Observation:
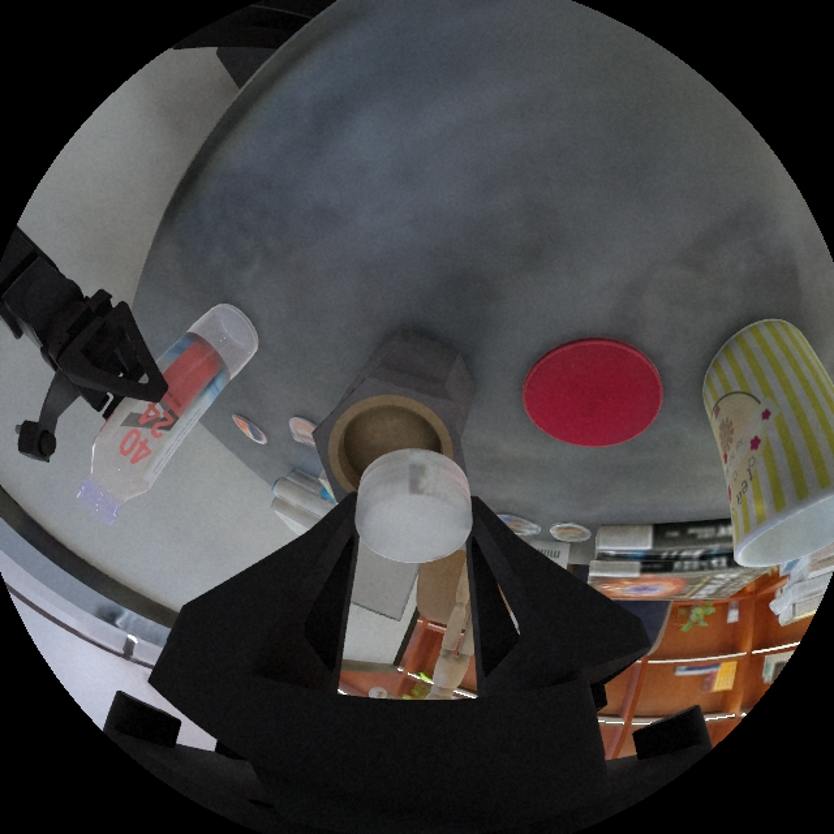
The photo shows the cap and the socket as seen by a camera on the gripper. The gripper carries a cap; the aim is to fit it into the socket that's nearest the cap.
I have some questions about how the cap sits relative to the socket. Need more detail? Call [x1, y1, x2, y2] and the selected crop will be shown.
[300, 360, 590, 650]
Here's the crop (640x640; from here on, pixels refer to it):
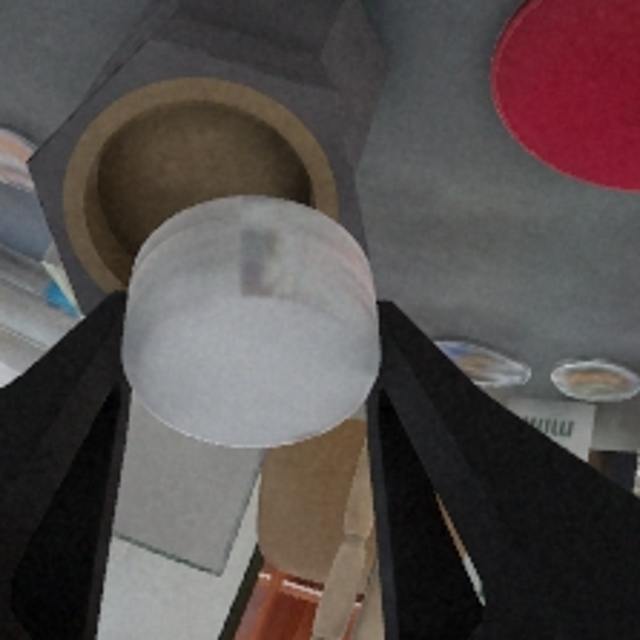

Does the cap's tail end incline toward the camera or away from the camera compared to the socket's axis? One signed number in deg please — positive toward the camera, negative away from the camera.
-11

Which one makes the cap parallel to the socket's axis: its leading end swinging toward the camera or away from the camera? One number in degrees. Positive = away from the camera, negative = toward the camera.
11

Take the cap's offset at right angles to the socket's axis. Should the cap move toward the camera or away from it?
toward

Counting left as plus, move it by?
11 mm

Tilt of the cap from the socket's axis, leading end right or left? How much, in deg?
1 degree left

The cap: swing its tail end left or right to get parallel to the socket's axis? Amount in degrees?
1 degree left
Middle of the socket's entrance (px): [198, 214]
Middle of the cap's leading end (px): [251, 292]
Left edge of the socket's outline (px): [83, 200]
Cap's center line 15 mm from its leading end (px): [251, 354]
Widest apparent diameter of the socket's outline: 233 px
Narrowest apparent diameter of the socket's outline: 211 px
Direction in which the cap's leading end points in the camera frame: [0.00, -0.45, 0.89]
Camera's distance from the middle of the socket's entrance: 13.2 cm
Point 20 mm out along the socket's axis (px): [188, 262]
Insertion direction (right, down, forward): [0.00, -0.28, 0.96]
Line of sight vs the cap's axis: 41 degrees
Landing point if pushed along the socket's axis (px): [252, 246]
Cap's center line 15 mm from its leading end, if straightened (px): [251, 340]
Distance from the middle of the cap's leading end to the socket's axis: 13 mm
